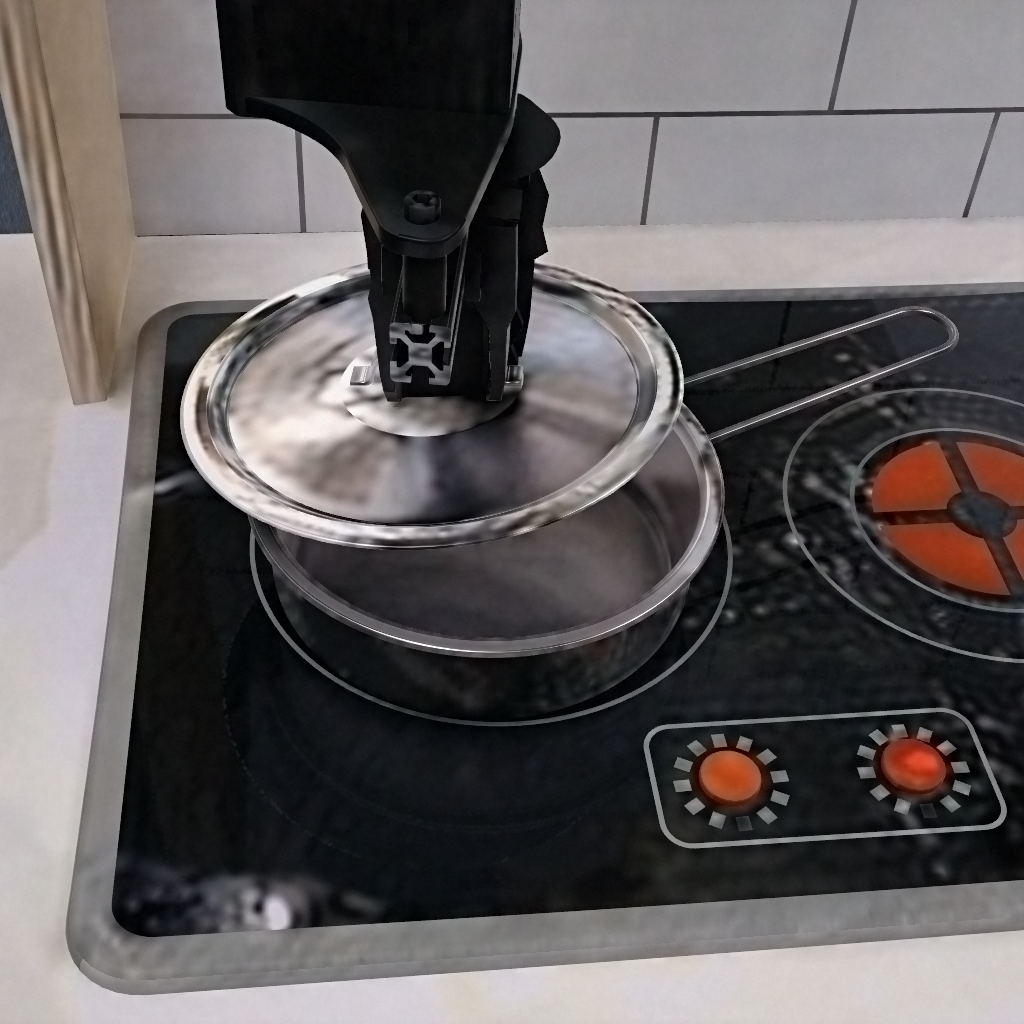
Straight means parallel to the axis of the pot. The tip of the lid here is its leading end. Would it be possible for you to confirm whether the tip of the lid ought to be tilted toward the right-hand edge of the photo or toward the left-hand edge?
It ought to be tilted toward the left-hand edge.
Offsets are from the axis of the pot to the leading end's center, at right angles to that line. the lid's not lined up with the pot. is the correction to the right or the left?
to the right
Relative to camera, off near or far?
Far
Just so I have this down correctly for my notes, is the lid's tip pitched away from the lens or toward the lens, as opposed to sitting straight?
Toward
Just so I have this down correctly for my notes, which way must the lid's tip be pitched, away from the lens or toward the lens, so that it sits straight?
Away
